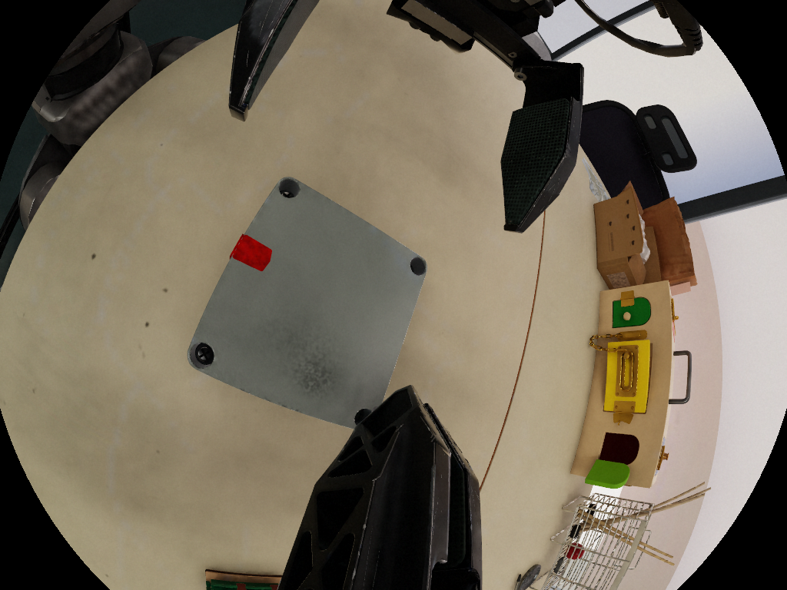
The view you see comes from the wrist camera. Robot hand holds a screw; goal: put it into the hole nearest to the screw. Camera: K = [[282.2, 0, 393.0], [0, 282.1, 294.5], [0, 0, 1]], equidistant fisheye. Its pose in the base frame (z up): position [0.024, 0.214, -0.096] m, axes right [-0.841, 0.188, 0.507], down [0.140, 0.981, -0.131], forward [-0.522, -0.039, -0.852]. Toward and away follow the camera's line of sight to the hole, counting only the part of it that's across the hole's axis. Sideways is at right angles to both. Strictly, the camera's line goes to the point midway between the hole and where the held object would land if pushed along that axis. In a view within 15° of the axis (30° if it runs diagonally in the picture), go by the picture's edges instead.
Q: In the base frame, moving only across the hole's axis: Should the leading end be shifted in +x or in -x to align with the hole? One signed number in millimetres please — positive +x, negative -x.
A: 1.2
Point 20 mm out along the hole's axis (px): (390, 433)
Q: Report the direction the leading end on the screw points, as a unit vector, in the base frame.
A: [0.07, 0.04, -1.00]
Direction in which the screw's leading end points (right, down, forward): [-0.56, 0.18, 0.81]
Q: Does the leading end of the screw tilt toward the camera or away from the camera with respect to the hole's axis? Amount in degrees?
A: Unclear from this view: probably between 16 deg toward and 27 deg away. A closer look or another angle would help.
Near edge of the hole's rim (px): (356, 414)
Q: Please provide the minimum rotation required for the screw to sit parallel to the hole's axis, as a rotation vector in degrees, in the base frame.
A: [-2, 4, 0]
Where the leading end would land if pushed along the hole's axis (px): (364, 406)
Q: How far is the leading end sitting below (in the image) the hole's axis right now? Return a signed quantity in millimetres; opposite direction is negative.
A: -4.4
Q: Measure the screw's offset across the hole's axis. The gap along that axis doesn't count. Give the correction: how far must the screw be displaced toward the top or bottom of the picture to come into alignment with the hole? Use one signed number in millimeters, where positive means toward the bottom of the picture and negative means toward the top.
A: +4.4 mm
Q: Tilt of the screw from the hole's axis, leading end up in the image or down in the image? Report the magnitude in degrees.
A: Unclear from this view: probably between 6 deg up and 37 deg down. I'd look again from closer, or from another side.
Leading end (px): (375, 411)
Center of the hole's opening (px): (364, 418)
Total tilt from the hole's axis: 5 deg
